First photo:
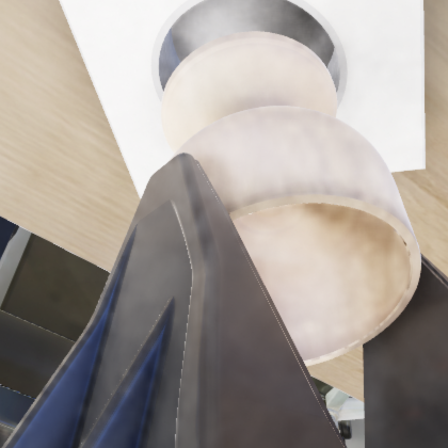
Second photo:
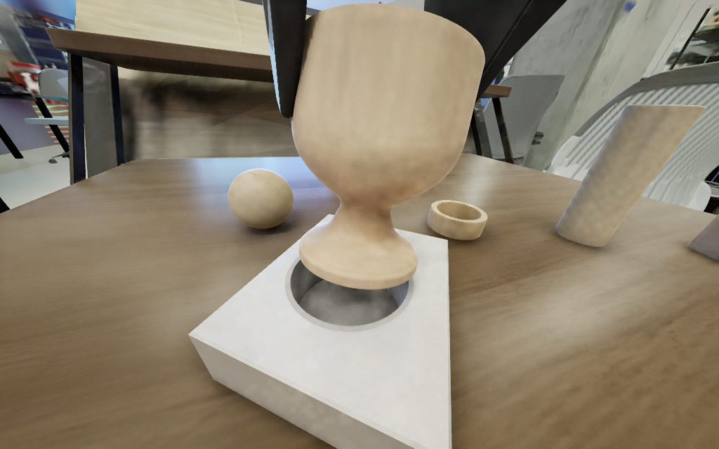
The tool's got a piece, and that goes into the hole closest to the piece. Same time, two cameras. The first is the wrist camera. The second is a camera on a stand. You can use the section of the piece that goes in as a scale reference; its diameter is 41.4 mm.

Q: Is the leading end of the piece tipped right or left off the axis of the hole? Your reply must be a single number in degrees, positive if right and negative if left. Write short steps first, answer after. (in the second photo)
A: Leading end at (358, 253)
50 mm back along its center line: (383, 93)
If it were straight, that would be at (368, 86)
The difference has a component of 16.9 px right
At about 3.86 px/mm, that's 16.9 / 3.86 = 4.4 mm
Its back end leans asin(4.4 / 50) = 5° that way, so its leading end points left
Final answer: -5
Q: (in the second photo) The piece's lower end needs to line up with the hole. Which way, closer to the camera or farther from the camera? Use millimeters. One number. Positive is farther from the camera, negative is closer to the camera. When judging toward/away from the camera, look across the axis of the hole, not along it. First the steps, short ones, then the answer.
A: The second photo: leading end at (358, 253), hole at (350, 273)
The first photo: leading end at (249, 109), hole at (249, 77)
Let g be the gap along the axis, d the offset away from the second photo's camera, and s the offset to the right in the second photo
s ≈ 2.5 mm
In the second photo it looks 7.0 mm out along the axis: 0.74 g + 0.67 d - 0.01 s = 7.0
In the first photo it looks 7.5 mm out along the axis: 0.53 g - 0.5 d + 0.69 s = 7.5
Solving: g = 10.2 mm, d = -0.8 mm
Final answer: 0.8
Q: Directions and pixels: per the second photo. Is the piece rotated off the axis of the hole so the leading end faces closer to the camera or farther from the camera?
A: Closer
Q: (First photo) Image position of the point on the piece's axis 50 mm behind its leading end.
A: (284, 264)
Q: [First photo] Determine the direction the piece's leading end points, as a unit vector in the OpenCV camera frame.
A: [-0.17, -0.66, 0.73]
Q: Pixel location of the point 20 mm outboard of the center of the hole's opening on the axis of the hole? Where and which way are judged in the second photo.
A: (352, 228)
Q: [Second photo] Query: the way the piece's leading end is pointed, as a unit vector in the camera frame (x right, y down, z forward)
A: [-0.14, 0.93, 0.33]
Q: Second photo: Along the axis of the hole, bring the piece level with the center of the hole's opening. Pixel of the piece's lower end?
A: (357, 274)
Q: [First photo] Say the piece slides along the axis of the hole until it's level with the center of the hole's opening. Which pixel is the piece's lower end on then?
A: (251, 86)
